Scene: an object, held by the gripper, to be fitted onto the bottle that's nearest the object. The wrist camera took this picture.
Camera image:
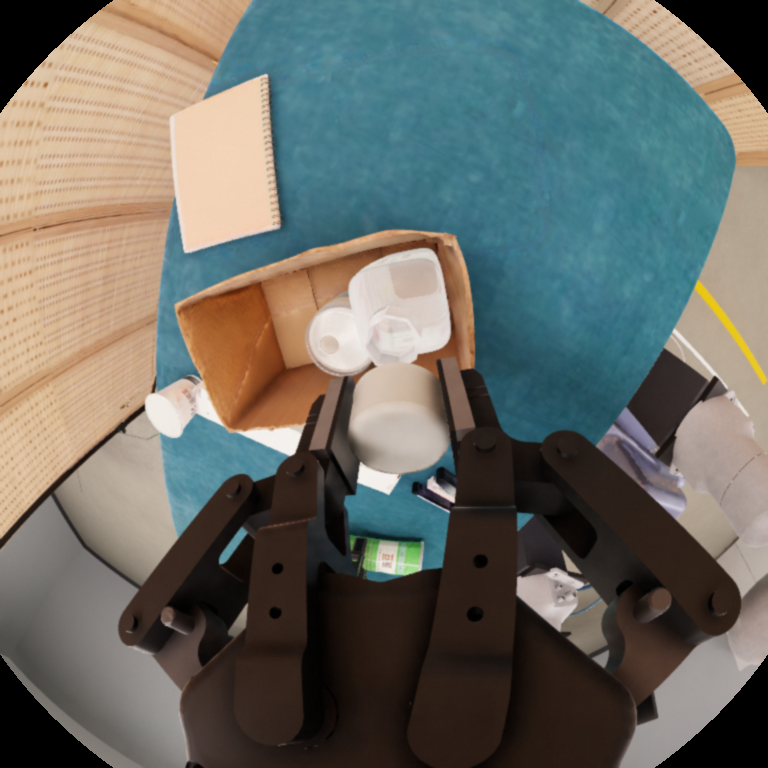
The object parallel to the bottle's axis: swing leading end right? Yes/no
yes

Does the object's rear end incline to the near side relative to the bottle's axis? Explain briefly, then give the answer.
If it were straight, the object would be seen about 31° from end-on
It's seen about 40° from end-on
Its rear end leans 40 - 31 = 9° to the far side, so its leading end points to the near side
So: no

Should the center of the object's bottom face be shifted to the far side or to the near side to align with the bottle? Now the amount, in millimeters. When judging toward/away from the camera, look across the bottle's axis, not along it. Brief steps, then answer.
Leading end at (399, 400), bottle at (391, 343)
Gap along the axis ≈ 35.2 mm
Pushed straight on, it lands at (406, 361)
Its miss has a component of 13.2 px to the far side
Scale that way ≈ 2.09 px/mm
Offset = 13.2 / 2.09 = 6.3 mm
So: 6.3 mm to the near side
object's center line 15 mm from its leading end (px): (398, 431)
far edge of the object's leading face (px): (389, 432)
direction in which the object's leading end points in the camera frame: [0.04, -0.60, 0.80]
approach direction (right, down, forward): [0.14, -0.45, 0.88]
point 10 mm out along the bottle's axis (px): (388, 351)
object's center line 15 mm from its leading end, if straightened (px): (394, 424)
